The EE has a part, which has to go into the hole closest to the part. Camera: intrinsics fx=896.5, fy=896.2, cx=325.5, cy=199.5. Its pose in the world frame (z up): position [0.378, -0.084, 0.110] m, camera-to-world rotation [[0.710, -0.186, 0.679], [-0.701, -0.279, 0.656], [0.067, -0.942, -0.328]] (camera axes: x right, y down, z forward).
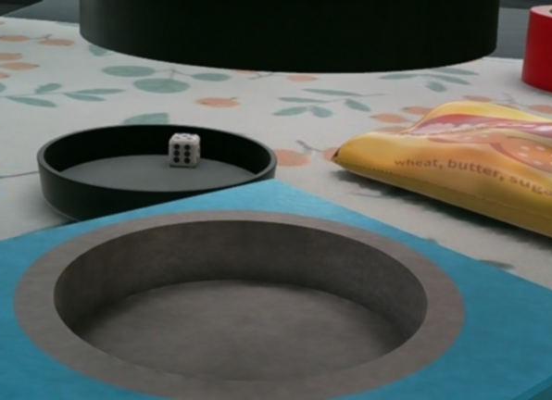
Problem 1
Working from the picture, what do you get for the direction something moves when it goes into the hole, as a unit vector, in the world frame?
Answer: [0.00, 0.00, -1.00]
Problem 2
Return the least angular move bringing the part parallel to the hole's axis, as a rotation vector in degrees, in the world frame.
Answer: [1, 1, 0]
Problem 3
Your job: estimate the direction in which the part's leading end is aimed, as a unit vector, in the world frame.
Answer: [0.02, -0.01, -1.00]
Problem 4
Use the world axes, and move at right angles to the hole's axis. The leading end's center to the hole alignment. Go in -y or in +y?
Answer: +y
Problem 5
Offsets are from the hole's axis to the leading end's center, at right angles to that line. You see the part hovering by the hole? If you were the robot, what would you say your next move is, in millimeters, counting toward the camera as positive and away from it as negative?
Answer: -4 mm
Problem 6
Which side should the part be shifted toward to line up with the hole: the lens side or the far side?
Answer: the far side
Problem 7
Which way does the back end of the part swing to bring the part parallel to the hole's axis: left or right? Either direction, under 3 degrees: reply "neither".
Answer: neither
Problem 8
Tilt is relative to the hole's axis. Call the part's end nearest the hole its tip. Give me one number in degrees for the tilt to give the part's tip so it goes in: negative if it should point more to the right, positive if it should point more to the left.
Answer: +1.6°
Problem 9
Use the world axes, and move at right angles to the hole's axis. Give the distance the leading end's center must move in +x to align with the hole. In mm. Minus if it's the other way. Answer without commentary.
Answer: -2
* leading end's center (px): (290, 31)
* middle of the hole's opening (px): (244, 285)
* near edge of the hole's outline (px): (236, 380)
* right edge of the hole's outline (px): (425, 292)
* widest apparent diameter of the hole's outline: 373 px
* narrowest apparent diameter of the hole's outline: 160 px
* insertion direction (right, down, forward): [-0.07, 0.94, 0.33]
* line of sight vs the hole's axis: 65.1 degrees
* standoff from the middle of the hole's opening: 54 mm
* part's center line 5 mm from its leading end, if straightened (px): (291, 4)
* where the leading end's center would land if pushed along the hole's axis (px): (276, 294)
